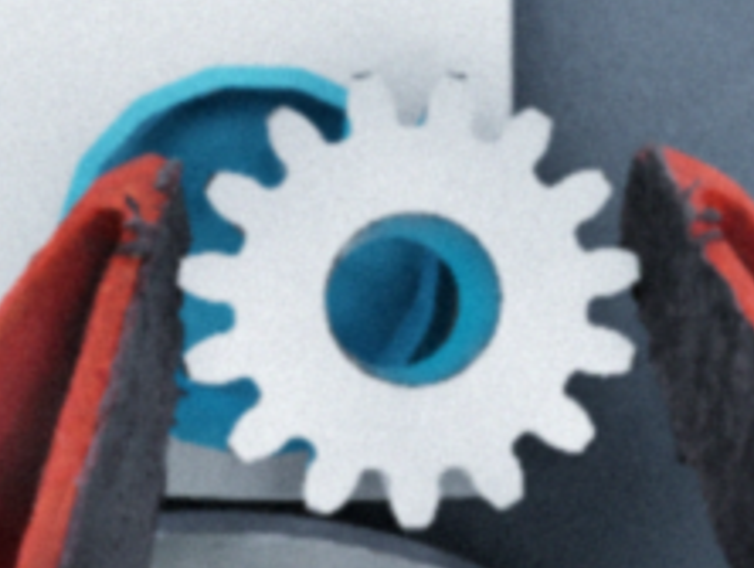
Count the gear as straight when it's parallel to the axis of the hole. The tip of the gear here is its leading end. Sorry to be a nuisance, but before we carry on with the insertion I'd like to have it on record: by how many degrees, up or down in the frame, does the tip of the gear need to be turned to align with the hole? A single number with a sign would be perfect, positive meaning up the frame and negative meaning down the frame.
+14°
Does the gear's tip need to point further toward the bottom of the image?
No
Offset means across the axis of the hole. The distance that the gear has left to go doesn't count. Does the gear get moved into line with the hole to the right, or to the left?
left
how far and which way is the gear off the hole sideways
16 mm right
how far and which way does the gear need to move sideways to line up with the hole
16 mm left
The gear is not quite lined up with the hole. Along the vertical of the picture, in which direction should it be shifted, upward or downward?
Upward
